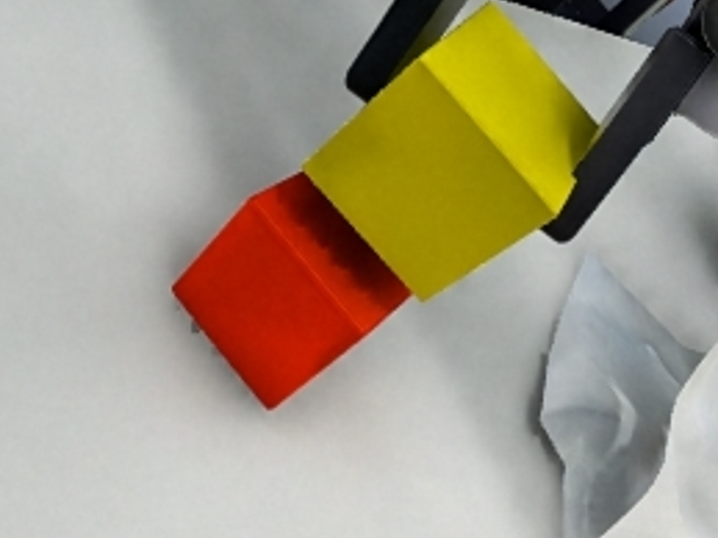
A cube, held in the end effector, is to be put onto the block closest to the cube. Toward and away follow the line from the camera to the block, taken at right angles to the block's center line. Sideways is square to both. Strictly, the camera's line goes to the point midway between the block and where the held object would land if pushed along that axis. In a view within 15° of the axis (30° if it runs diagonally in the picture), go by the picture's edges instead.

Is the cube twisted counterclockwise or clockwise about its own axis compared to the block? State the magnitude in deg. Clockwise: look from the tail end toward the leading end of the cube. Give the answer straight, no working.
Counterclockwise, 8.1 degrees
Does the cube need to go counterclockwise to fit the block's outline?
No
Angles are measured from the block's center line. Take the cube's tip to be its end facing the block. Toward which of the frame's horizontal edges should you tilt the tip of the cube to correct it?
Toward the bottom edge
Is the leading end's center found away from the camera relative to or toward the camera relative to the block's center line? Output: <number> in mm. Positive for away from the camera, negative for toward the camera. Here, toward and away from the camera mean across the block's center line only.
3.8
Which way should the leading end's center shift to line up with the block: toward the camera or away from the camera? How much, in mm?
Toward, 3.8 mm
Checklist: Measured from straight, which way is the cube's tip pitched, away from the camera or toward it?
The tip is pitched 5.2° away from the camera.
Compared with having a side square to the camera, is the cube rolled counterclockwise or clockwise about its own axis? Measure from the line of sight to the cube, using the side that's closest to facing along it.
Counterclockwise
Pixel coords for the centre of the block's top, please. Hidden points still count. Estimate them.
(352, 235)
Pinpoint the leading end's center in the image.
(400, 193)
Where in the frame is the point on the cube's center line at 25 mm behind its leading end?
(500, 114)
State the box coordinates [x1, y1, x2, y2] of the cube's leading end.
[298, 98, 485, 305]
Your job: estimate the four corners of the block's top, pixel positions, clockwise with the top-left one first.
(249, 194), (341, 148), (442, 269), (365, 338)
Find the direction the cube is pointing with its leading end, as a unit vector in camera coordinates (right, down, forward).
[-0.61, 0.51, 0.61]
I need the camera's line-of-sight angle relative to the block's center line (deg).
53.3 degrees
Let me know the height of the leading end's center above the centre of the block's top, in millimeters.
10.6 mm
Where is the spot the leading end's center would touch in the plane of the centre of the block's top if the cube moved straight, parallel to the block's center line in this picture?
(363, 227)
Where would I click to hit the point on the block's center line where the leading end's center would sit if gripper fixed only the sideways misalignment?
(390, 200)
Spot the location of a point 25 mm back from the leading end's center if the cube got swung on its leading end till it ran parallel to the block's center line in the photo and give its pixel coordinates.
(499, 103)
